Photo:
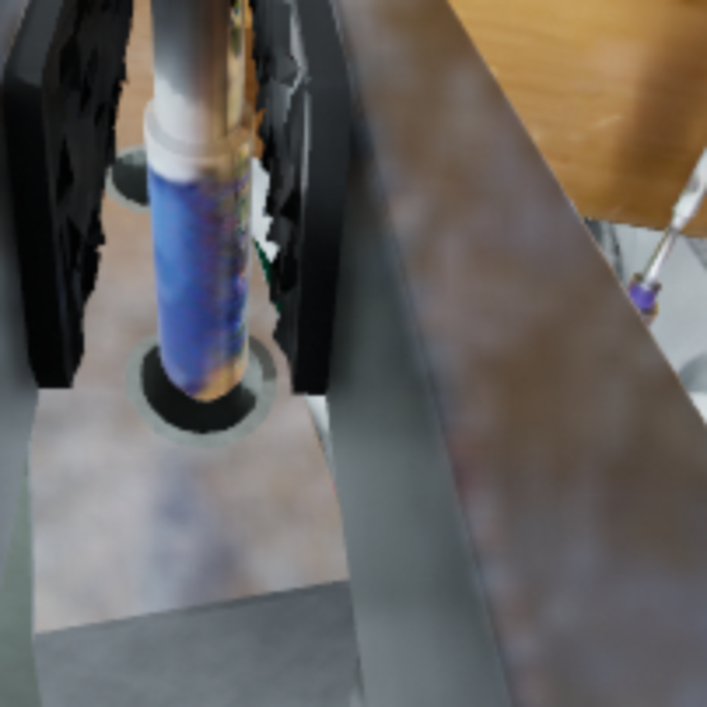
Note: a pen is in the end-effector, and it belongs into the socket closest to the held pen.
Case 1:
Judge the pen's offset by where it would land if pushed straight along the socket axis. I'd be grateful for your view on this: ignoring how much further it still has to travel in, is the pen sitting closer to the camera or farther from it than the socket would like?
closer
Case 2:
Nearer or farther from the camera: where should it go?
farther
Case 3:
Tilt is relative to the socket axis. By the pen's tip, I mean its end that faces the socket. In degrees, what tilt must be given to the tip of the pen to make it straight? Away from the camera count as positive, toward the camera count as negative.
-5°
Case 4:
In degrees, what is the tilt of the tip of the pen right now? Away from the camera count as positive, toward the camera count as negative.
+5°
